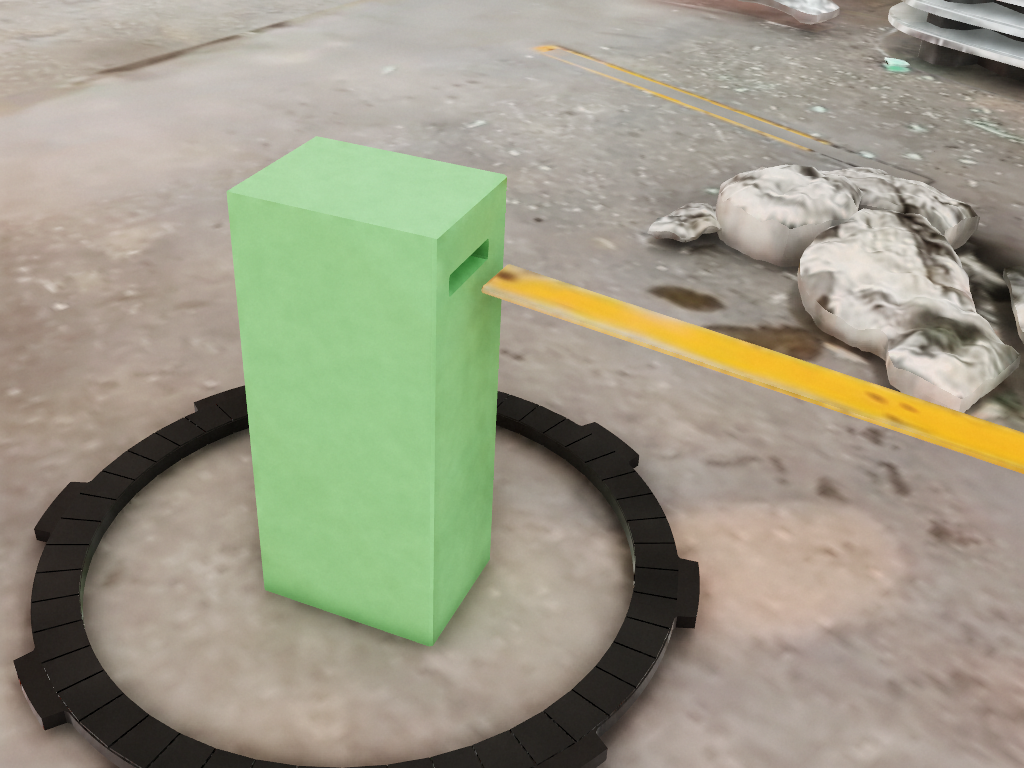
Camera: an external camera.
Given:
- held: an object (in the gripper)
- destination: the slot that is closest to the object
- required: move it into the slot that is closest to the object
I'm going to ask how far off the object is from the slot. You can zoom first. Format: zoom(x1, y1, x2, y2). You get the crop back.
zoom(410, 140, 730, 460)
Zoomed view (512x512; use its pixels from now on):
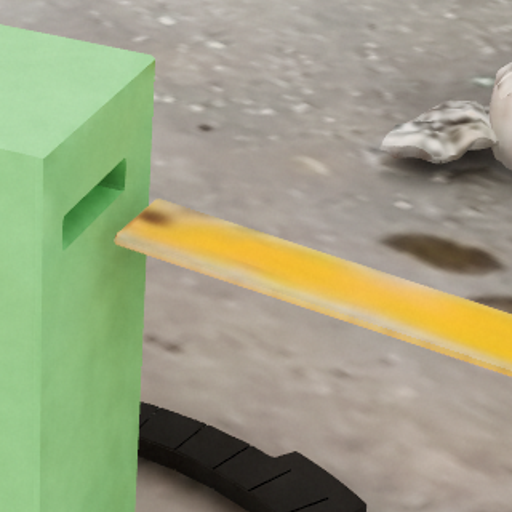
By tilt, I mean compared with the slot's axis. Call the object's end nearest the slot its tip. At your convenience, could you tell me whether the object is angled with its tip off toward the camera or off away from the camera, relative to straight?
Toward
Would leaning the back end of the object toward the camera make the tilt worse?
No
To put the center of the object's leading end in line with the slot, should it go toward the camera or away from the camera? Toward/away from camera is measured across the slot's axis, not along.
toward
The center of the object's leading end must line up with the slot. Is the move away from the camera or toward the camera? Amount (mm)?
toward, 4 mm
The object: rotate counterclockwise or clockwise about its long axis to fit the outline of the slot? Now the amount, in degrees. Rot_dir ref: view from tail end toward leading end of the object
counterclockwise, 7°
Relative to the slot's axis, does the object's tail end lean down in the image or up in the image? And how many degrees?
down, 5°
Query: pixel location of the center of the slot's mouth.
[95, 203]
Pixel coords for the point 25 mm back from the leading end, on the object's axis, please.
[388, 303]
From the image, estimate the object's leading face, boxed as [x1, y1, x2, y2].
[111, 196, 156, 244]
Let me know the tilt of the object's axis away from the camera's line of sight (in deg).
75°
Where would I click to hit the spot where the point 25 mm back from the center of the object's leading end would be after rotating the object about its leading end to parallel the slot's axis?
[391, 279]
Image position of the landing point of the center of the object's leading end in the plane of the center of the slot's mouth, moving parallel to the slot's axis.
[106, 213]
